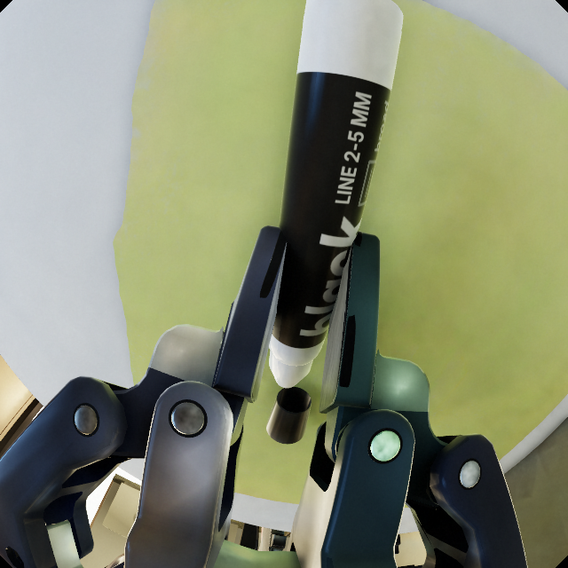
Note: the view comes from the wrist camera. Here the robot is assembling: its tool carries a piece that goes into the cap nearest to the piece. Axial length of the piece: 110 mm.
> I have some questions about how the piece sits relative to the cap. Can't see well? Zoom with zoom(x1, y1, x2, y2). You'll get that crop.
zoom(140, 250, 390, 500)
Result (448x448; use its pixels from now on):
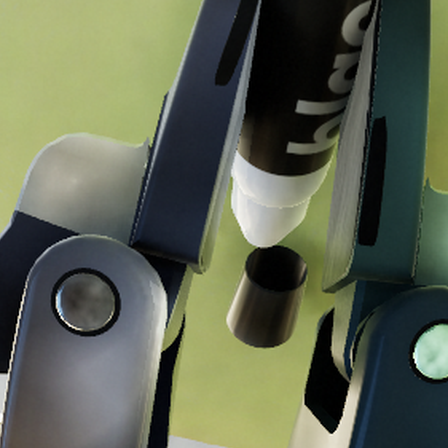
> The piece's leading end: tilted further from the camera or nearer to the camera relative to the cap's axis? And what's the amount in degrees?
10 degrees further
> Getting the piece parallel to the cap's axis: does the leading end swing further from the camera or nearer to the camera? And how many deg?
10 degrees nearer
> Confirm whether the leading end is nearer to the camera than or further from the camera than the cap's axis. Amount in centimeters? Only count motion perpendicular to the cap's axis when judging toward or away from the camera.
0.63 cm nearer
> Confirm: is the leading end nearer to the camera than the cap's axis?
Yes
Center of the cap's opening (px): [276, 268]
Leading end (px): [262, 231]
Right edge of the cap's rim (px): [306, 275]
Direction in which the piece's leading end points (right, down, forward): [-0.12, 0.80, 0.59]
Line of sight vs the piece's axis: 34 degrees
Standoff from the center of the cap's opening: 1.78 cm
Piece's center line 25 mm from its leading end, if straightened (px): [285, 133]
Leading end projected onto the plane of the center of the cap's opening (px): [250, 282]
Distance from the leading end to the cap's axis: 0.81 cm
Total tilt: 10 degrees
